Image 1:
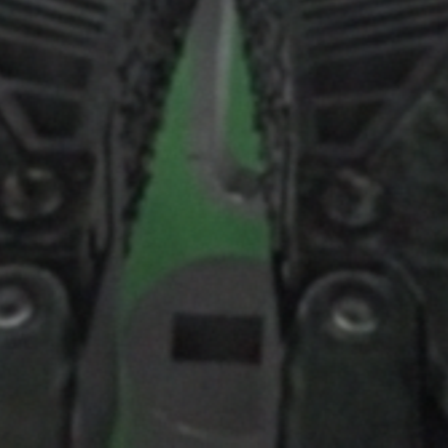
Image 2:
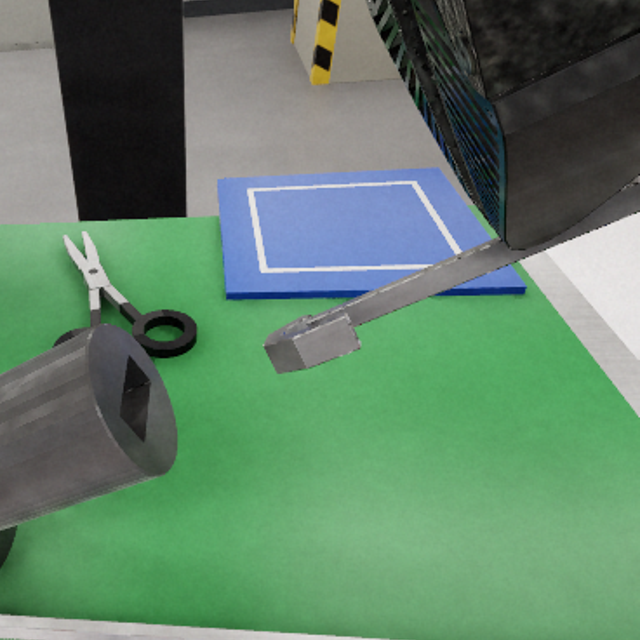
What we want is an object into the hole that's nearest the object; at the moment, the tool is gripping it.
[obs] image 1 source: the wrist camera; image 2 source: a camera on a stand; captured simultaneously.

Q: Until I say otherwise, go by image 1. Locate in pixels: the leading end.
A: (242, 199)

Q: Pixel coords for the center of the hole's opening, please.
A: (231, 338)

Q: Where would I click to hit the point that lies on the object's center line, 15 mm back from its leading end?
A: (247, 133)

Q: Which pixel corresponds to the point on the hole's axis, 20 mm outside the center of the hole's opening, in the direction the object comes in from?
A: (238, 265)

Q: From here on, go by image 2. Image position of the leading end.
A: (271, 354)

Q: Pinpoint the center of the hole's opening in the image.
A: (136, 397)

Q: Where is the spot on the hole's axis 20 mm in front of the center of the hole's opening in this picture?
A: (212, 365)

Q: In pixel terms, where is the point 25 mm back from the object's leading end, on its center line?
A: (393, 304)

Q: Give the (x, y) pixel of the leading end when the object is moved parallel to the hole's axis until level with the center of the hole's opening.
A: (144, 406)

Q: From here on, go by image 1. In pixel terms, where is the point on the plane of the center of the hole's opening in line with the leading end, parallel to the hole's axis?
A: (230, 321)

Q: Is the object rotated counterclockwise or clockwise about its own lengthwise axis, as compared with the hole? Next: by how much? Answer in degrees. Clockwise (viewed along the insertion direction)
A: 25° clockwise

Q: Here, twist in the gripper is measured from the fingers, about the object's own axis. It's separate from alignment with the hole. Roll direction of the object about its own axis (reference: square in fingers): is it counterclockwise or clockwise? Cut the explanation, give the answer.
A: Clockwise

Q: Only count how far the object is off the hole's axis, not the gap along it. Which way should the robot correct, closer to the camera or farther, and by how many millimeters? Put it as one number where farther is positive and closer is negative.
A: -3.6 mm

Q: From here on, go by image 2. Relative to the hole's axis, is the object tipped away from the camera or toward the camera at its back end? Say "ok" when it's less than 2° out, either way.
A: ok
